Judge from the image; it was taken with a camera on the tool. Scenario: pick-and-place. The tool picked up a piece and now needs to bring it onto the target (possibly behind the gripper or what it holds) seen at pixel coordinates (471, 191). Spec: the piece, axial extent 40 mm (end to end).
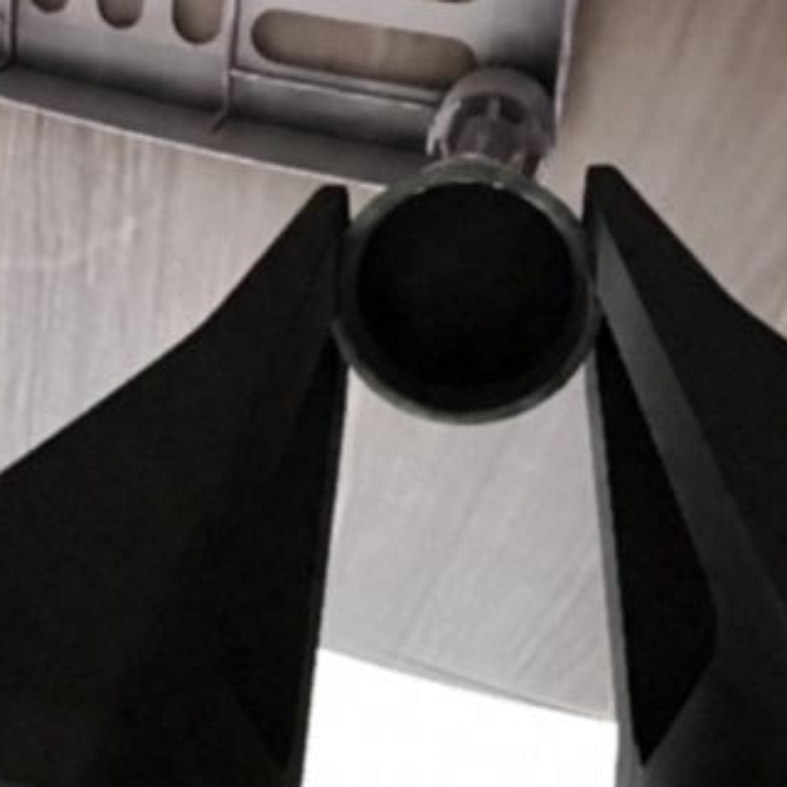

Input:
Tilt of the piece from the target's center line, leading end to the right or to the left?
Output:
left
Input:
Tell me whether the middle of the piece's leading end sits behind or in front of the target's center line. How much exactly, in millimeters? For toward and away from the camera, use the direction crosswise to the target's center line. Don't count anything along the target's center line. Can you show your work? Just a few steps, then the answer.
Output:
Leading end at (466, 235), target at (471, 191)
Gap along the axis ≈ 34.5 mm
Pushed straight on, it lands at (495, 155)
Its miss has a component of 42.5 px toward the viewer
Scale that way ≈ 5.36 px/mm
Offset = 42.5 / 5.36 = 7.9 mm
So: in front, 7.9 mm
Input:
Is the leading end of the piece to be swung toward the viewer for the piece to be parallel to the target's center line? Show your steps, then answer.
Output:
If it were straight, the piece would be seen about 25° from end-on
It's seen about 10° from end-on
Its rear end leans 25 - 10 = 15° toward the viewer, so its leading end points away from the viewer
So: yes
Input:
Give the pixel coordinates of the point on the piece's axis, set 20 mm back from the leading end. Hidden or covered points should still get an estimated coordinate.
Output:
(466, 262)
